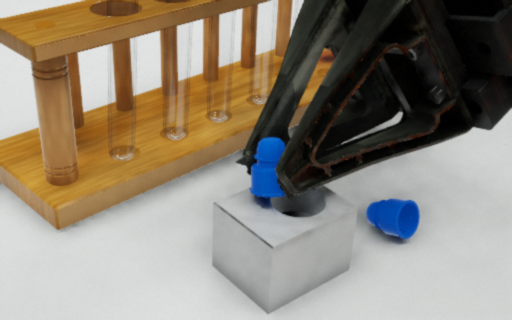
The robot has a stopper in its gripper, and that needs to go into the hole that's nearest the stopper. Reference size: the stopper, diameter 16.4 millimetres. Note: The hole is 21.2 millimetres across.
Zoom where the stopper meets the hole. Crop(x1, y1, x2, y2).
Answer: crop(210, 110, 390, 290)
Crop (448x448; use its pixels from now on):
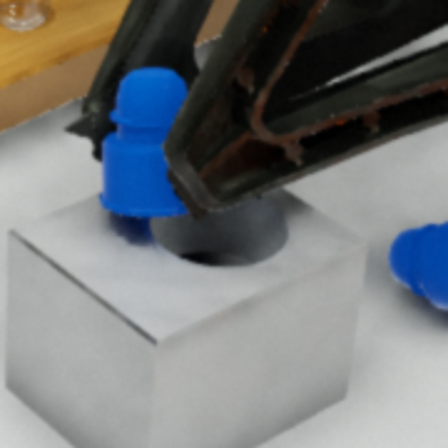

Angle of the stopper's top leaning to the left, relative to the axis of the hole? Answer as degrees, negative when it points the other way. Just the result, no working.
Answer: +5

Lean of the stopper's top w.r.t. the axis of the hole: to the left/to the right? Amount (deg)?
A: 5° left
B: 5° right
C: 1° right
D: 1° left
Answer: A

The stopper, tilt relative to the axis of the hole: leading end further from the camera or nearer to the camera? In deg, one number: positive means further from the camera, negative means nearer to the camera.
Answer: -16

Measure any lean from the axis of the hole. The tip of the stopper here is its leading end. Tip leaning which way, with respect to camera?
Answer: Toward the camera.
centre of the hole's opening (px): (219, 227)
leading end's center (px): (153, 201)
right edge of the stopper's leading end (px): (208, 201)
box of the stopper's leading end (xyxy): [99, 186, 207, 217]
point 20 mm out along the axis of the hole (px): (229, 114)
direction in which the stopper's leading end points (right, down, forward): [0.02, 0.97, 0.24]
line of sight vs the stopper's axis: 73°
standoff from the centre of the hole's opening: 0.0040 m
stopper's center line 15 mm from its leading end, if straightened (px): (159, 116)
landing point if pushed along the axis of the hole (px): (152, 223)
